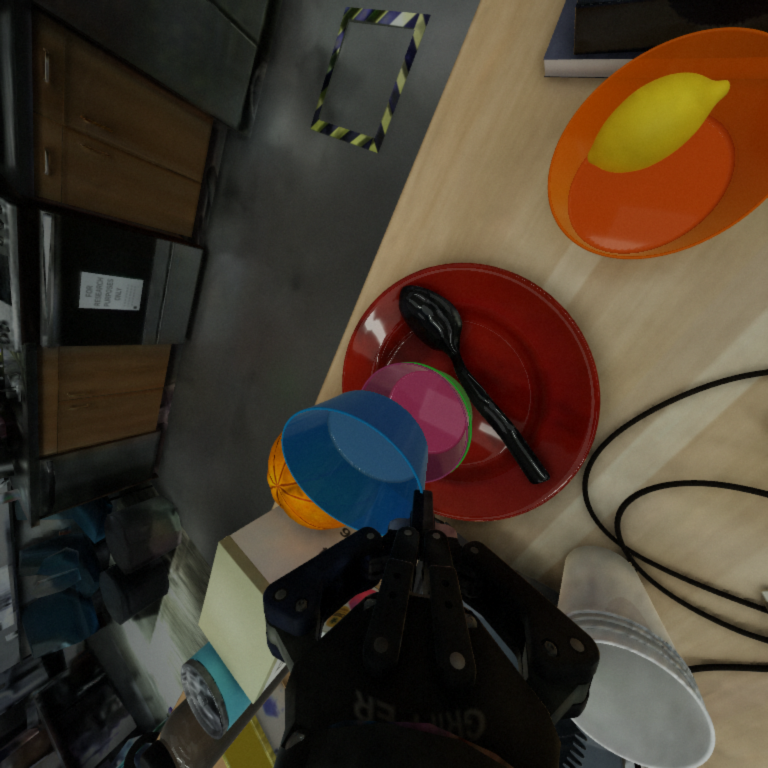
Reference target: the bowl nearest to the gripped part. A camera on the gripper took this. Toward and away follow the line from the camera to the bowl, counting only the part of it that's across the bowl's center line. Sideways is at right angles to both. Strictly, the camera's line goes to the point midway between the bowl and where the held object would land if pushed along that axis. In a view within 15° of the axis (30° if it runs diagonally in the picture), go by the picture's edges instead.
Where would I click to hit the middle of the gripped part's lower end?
x=375, y=437
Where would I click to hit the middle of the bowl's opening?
x=406, y=424
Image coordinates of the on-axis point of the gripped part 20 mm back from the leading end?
x=364, y=452
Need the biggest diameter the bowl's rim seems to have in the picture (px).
121
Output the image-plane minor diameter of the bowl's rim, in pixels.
103
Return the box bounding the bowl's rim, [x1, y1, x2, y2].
[357, 364, 466, 480]
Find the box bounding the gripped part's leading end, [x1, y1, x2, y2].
[329, 389, 428, 480]
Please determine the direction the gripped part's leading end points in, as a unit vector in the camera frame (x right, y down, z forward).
[0.43, -0.46, 0.78]
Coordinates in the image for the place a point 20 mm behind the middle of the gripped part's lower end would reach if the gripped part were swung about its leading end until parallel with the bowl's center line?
x=362, y=445
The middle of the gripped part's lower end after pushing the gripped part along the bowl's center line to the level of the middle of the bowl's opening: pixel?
x=398, y=424
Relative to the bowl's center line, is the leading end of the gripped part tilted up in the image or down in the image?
up
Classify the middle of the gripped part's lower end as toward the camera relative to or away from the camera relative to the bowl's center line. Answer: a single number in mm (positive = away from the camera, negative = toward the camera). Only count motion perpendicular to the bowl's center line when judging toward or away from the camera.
9
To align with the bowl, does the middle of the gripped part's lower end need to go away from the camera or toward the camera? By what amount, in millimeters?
9 mm toward
